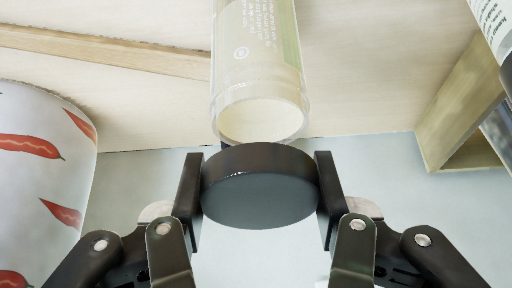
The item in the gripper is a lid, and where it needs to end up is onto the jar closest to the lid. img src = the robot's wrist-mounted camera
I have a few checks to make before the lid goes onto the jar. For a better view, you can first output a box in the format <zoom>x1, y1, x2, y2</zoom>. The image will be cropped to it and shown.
<zoom>150, 40, 380, 270</zoom>
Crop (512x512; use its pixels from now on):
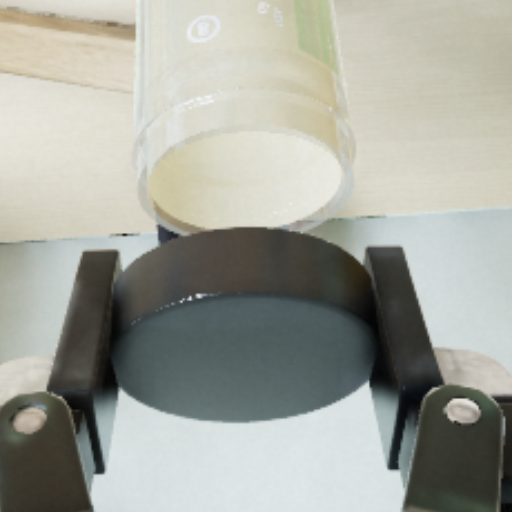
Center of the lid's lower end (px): (242, 306)
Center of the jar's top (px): (245, 191)
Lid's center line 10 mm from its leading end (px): (244, 352)
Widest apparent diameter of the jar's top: 219 px
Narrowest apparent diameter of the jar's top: 118 px
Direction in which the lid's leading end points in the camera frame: [-0.03, -0.79, 0.61]
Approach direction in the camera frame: [-0.05, -0.87, 0.49]
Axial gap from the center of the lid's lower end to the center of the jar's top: 26 mm
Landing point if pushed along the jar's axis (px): (235, 190)

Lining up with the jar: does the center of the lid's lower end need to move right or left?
Right

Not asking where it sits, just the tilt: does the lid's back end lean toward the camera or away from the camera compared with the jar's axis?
Toward

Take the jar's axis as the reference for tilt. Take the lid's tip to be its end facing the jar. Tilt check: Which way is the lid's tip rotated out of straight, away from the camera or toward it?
The tip is rotated 8° away from the camera.
